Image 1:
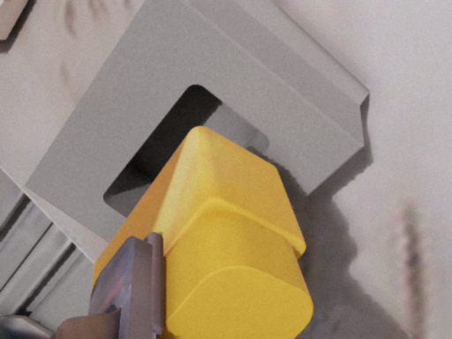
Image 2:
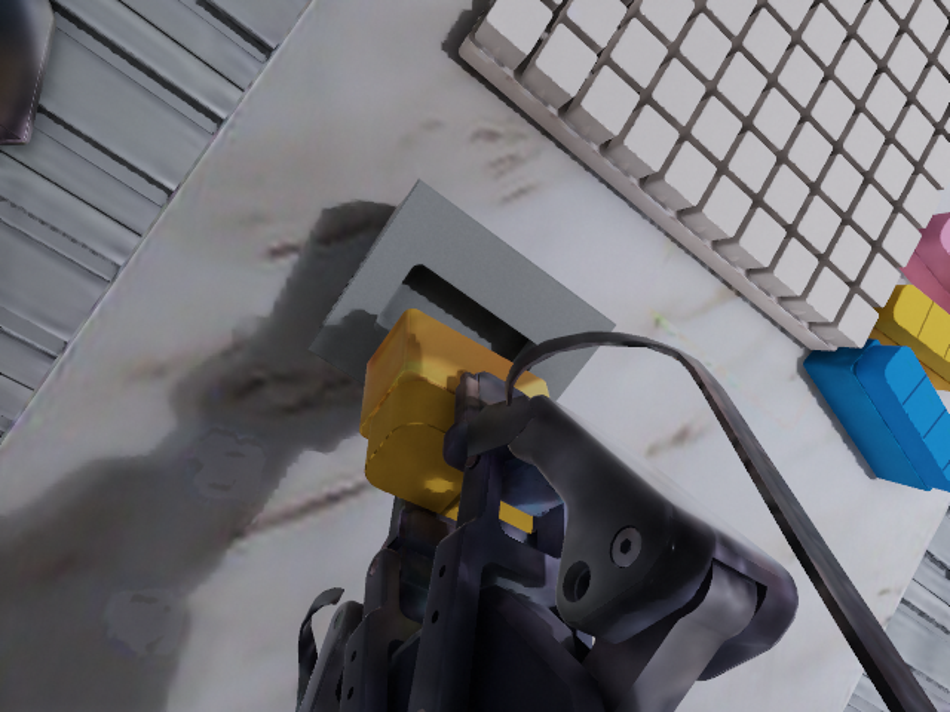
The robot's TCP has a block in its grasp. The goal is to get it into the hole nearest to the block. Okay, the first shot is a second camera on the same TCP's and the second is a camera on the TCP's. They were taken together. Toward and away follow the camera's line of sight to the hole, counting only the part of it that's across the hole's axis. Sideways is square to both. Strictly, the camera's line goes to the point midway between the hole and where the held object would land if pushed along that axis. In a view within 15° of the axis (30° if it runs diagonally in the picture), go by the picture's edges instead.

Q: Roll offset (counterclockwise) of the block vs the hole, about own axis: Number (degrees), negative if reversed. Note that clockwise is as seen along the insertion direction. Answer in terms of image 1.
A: +2
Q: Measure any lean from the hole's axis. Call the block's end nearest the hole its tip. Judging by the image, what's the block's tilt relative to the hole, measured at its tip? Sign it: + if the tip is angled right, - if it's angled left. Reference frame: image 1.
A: -16°
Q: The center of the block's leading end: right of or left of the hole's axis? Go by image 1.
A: right
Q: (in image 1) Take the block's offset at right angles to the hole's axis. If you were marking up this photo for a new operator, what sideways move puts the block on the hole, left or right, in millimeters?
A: Left, 7.5 mm
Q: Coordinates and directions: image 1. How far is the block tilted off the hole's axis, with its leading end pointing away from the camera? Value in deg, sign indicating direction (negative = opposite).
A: +7
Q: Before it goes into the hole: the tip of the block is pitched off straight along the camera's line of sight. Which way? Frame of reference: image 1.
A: Away from the lens
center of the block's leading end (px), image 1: (183, 221)
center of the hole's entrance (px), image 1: (180, 172)
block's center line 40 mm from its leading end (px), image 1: (192, 314)
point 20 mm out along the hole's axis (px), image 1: (166, 203)
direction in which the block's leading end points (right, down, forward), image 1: [-0.13, -0.51, 0.85]
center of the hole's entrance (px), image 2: (459, 339)
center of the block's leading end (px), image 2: (458, 376)
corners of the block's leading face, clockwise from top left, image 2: (409, 304), (550, 383), (500, 436), (363, 368)
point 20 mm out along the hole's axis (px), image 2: (460, 351)
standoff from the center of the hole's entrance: 27.0 mm
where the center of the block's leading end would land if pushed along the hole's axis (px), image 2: (457, 356)
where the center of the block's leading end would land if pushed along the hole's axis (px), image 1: (200, 177)
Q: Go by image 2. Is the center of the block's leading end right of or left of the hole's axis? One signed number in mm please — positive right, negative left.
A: -1.6
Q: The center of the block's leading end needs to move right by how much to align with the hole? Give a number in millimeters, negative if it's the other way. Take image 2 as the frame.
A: +1.6
